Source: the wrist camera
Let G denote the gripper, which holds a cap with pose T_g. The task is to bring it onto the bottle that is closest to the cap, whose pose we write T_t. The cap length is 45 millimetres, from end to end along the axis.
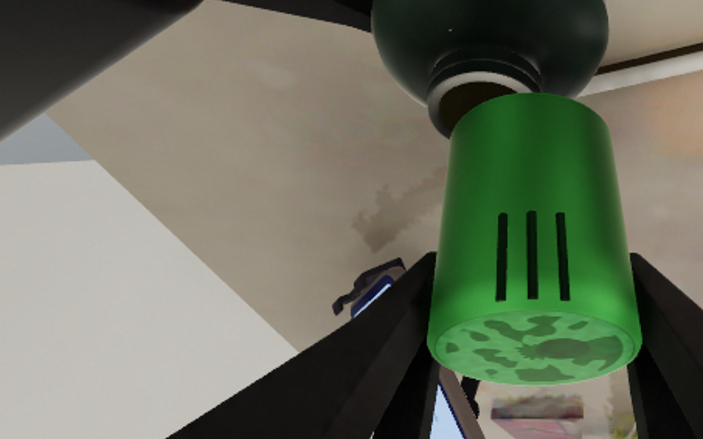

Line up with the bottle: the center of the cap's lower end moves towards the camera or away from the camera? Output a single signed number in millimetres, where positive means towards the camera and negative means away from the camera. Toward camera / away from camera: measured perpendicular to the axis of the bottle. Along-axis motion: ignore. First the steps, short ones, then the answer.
Leading end at (530, 148), bottle at (483, 116)
Gap along the axis ≈ 3.5 mm
Pushed straight on, it lands at (530, 136)
Its miss has a component of 18.2 px away from the camera
Scale that way ≈ 2.91 px/mm
Offset = 18.2 / 2.91 = 6.3 mm
Answer: 6.3
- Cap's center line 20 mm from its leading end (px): (532, 224)
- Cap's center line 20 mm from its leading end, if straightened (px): (530, 225)
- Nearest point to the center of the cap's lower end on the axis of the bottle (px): (482, 128)
